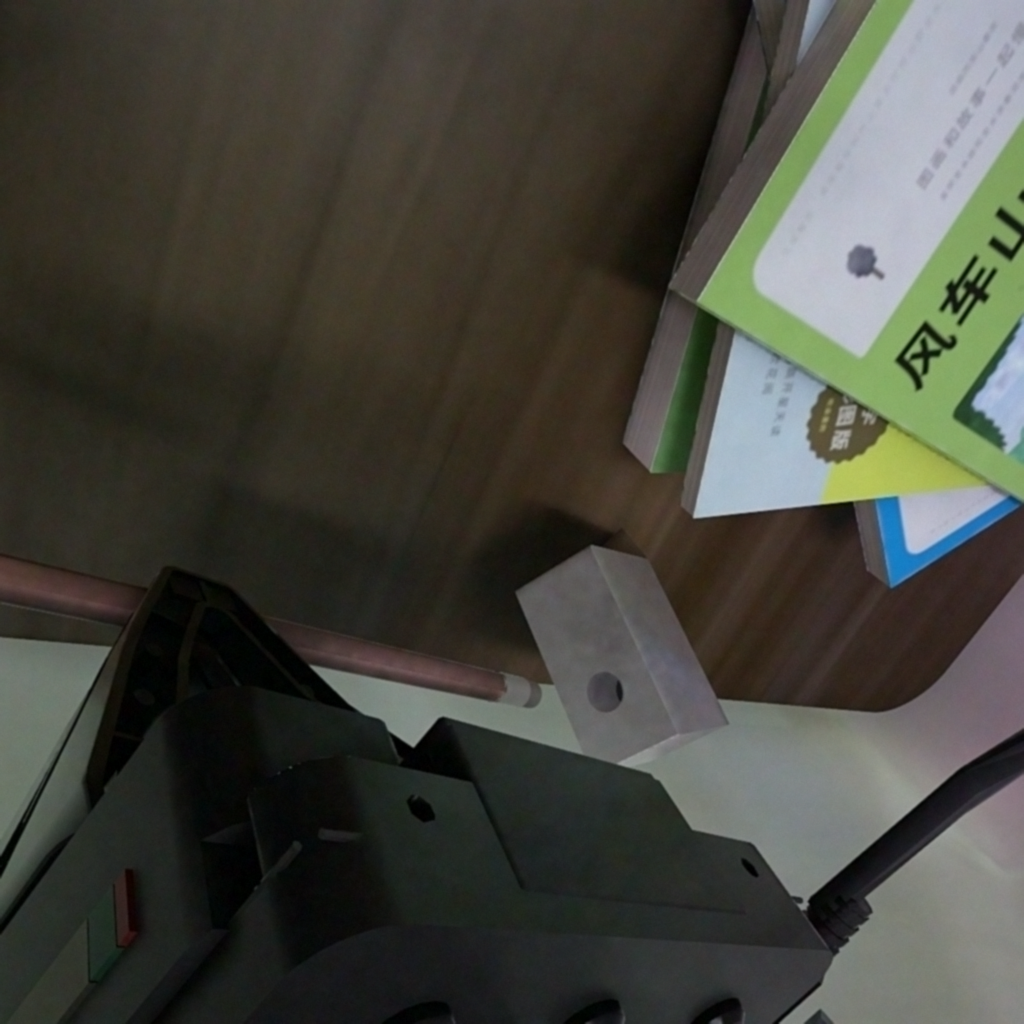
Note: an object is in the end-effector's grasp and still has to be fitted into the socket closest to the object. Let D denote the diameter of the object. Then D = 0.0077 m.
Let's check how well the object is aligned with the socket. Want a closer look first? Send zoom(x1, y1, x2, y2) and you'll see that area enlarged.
zoom(430, 570, 660, 800)
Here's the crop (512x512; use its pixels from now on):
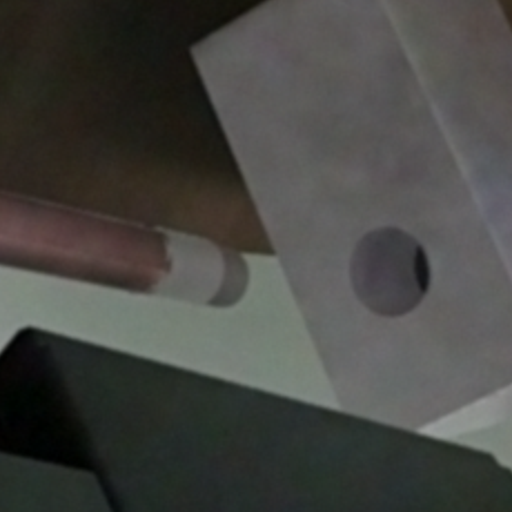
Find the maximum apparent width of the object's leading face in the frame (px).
60
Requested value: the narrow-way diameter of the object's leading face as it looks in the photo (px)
46
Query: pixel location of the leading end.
(230, 279)
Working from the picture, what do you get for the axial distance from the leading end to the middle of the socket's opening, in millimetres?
31.6
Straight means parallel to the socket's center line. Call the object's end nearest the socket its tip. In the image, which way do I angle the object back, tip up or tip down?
Tip up
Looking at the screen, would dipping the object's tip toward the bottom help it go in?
No
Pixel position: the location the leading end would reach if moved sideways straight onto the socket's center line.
(269, 281)
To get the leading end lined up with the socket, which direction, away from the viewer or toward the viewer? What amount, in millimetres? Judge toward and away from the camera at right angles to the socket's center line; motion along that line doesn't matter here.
5.2 mm toward
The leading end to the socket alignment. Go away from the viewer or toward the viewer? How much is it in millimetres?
5.2 mm toward
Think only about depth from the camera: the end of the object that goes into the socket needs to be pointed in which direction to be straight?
Away from the camera
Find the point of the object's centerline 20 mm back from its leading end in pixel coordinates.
(116, 254)
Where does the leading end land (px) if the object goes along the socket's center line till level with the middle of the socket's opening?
(352, 270)
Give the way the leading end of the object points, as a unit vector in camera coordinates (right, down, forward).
[0.64, 0.29, 0.71]
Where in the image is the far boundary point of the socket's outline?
(349, 274)
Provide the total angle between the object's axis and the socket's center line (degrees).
13
